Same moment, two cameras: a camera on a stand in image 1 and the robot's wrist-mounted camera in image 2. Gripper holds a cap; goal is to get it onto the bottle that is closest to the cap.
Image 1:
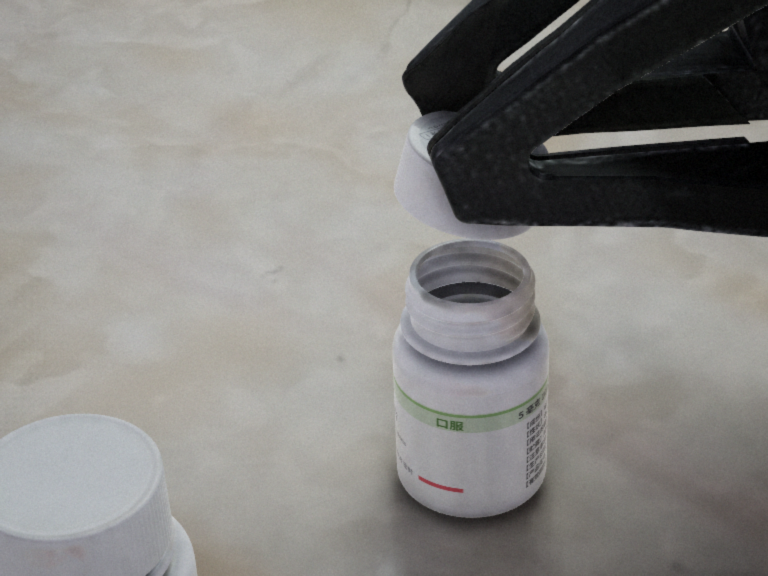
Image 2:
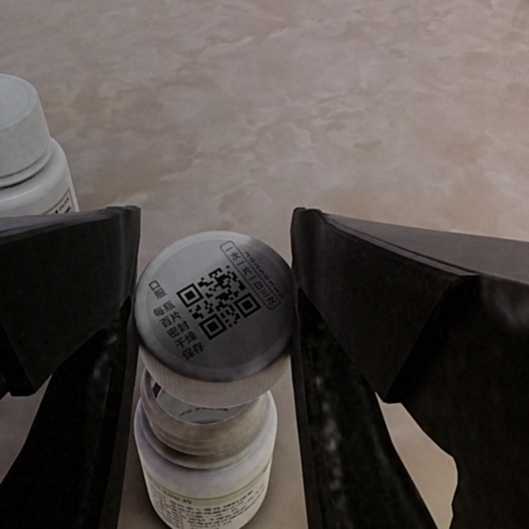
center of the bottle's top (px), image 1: [470, 270]
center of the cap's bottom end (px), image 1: [466, 200]
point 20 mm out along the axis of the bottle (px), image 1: [469, 175]
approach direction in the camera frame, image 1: [0.03, 0.82, 0.58]
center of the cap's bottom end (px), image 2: [218, 330]
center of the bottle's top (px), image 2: [205, 374]
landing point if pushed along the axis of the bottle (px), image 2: [218, 373]
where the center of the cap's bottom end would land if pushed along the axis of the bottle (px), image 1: [466, 263]
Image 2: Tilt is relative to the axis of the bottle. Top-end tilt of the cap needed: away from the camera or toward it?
The top end needs tilting 12° away from the camera.
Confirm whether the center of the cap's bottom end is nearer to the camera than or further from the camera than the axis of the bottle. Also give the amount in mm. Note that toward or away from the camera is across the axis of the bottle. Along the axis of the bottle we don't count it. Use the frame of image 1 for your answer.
further, 2.4 mm
